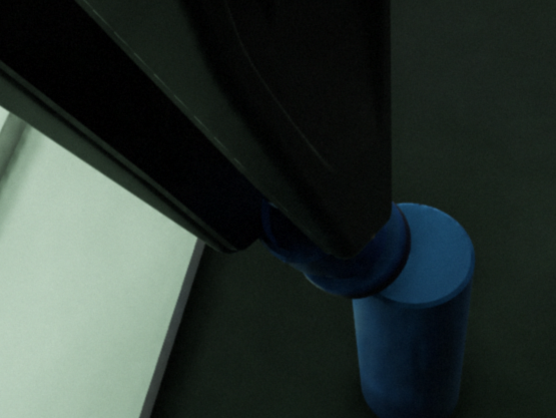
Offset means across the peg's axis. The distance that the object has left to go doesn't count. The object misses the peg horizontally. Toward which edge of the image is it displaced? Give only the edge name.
left

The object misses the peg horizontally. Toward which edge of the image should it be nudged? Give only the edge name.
right

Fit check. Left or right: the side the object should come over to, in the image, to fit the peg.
Right

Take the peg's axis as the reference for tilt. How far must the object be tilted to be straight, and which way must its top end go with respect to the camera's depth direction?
10.8 degrees, top end away from the camera

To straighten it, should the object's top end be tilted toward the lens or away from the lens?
Away from the lens, 10.8 degrees.

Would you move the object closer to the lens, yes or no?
No

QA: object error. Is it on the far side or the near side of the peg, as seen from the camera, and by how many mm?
Near side, 3.1 mm

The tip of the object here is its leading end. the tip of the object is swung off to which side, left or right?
right
